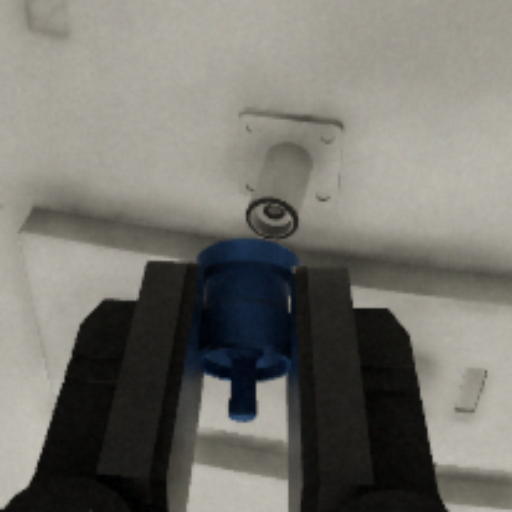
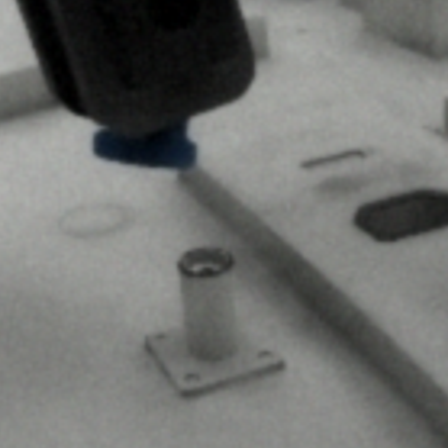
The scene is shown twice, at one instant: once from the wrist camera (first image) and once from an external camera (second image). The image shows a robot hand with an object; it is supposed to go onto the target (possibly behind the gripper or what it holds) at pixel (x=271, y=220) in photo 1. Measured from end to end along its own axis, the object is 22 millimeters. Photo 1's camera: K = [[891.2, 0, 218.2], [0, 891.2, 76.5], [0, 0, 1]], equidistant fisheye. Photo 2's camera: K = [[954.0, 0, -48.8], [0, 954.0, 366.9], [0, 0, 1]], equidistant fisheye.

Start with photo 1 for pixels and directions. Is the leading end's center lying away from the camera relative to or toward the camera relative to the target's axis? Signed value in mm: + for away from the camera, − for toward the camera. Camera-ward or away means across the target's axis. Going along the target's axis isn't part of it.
-7
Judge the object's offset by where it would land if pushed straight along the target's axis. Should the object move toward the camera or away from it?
away
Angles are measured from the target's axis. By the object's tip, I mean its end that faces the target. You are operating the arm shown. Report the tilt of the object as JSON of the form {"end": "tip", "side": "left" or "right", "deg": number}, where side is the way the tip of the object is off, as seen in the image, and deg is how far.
{"end": "tip", "side": "left", "deg": 13}
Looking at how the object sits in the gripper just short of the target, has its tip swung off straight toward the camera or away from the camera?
Its tip has swung 16° toward the camera.
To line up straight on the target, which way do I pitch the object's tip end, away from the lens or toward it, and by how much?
Away from the lens, 16°
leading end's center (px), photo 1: (248, 262)
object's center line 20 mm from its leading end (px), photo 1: (241, 401)
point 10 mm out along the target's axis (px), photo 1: (258, 263)
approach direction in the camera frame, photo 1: [0.24, -0.51, 0.83]
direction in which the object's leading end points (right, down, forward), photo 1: [0.05, -0.76, 0.64]
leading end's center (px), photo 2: (143, 160)
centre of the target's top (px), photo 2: (205, 260)
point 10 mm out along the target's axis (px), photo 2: (199, 198)
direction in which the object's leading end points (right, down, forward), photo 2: [-0.07, 0.93, 0.35]
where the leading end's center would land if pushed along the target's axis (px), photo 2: (158, 273)
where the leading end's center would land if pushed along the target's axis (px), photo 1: (273, 183)
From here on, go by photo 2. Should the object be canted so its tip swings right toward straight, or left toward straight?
Right
